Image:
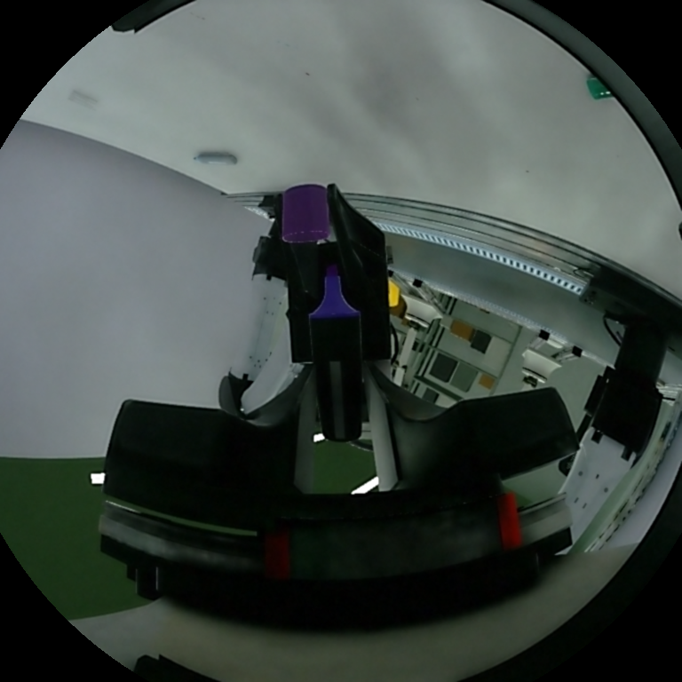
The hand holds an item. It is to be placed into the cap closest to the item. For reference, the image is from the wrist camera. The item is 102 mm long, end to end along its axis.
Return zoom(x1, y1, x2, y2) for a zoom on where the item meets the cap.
zoom(270, 190, 420, 340)
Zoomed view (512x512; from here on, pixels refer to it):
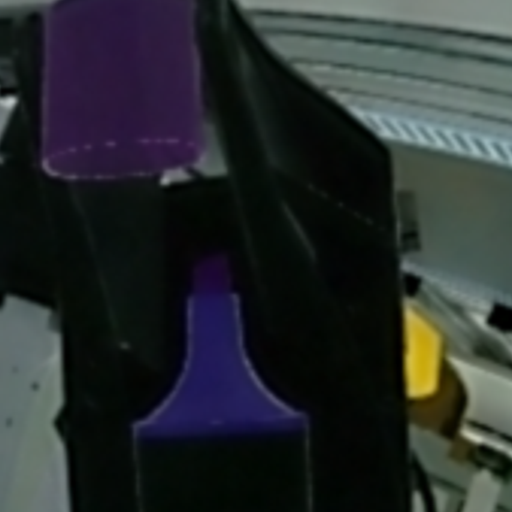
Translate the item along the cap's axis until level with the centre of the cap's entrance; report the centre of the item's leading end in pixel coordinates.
(206, 148)
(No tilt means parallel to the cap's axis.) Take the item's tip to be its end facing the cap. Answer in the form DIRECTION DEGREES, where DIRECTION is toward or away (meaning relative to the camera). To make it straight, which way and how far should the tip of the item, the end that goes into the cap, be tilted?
away 8
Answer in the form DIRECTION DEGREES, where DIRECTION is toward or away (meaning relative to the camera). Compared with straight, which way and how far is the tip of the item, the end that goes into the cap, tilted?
toward 8
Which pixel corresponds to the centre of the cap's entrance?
(123, 160)
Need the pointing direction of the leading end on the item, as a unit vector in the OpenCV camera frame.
[-0.05, -0.98, -0.17]
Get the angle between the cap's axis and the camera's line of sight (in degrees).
69
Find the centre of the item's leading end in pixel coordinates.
(211, 253)
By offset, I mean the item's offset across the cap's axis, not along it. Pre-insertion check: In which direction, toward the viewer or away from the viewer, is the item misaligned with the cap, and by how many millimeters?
Toward the viewer, 3.7 mm
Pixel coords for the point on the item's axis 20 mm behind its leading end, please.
(218, 380)
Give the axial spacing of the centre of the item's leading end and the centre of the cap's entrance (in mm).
17.9
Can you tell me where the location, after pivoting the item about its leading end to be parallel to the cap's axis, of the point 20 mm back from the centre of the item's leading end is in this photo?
(217, 379)
